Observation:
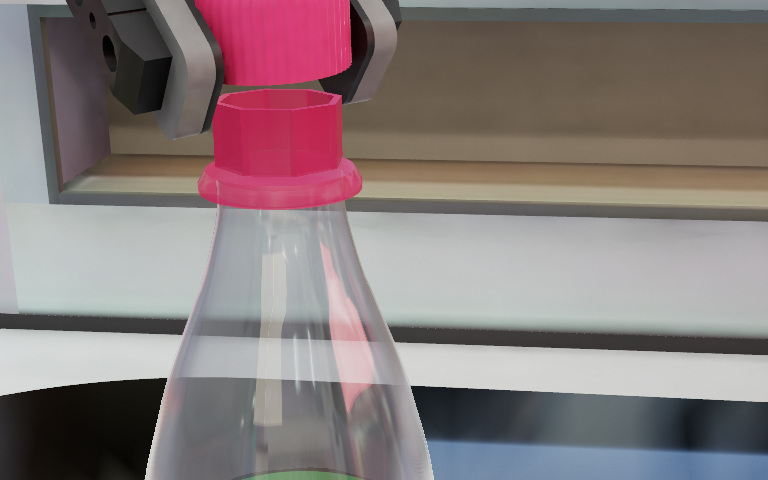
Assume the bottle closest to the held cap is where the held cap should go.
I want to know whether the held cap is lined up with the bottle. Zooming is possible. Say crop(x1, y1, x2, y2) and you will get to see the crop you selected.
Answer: crop(100, 0, 380, 280)
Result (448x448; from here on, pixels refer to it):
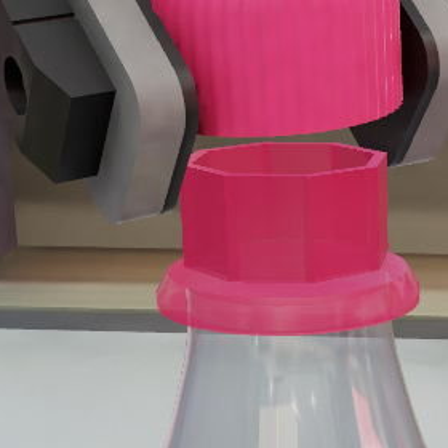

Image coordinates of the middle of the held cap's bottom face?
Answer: [272, 104]

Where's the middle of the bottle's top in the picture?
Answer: [284, 158]

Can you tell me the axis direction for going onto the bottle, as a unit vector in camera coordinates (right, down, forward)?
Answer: [0.00, 0.95, 0.31]

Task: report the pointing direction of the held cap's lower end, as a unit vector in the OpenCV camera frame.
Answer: [0.02, 0.92, 0.40]

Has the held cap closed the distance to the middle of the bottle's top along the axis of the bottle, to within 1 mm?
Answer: no

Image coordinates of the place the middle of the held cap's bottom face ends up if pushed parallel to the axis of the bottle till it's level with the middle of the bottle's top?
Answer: [274, 160]

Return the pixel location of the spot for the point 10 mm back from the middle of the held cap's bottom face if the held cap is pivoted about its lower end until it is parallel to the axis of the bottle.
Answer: [269, 16]

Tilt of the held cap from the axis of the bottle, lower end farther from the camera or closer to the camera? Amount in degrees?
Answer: 5° farther

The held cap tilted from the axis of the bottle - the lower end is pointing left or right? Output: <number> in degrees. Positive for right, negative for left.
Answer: 2

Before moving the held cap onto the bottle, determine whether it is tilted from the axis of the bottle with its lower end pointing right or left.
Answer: right

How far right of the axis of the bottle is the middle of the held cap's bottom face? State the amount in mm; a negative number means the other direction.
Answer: -1.3
